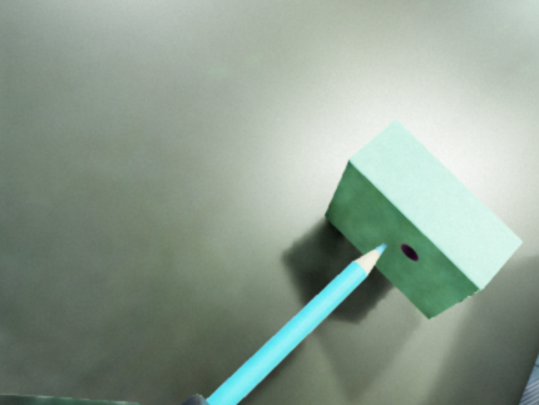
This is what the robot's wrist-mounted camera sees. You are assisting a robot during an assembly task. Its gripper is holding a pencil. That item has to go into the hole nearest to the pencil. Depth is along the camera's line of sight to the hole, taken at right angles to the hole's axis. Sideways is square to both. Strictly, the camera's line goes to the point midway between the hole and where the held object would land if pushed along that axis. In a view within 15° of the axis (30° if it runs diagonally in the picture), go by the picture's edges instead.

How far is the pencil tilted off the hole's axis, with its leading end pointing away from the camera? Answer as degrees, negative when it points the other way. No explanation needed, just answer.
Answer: 3
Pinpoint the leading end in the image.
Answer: (385, 244)
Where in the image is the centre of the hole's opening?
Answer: (409, 252)
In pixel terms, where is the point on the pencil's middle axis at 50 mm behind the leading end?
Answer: (284, 341)
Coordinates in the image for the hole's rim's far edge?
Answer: (406, 255)
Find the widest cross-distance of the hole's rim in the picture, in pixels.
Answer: 21 px
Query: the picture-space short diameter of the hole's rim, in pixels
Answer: 9 px
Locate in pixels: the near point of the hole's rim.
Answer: (413, 249)
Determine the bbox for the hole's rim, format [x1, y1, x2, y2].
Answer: [401, 244, 417, 260]
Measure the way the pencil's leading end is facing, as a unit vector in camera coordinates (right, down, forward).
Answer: [0.63, -0.60, 0.49]
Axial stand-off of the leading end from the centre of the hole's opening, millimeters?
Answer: 5 mm
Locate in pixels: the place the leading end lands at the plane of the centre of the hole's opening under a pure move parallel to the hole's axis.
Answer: (395, 234)
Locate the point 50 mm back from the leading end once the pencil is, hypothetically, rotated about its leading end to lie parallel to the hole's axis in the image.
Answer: (284, 343)
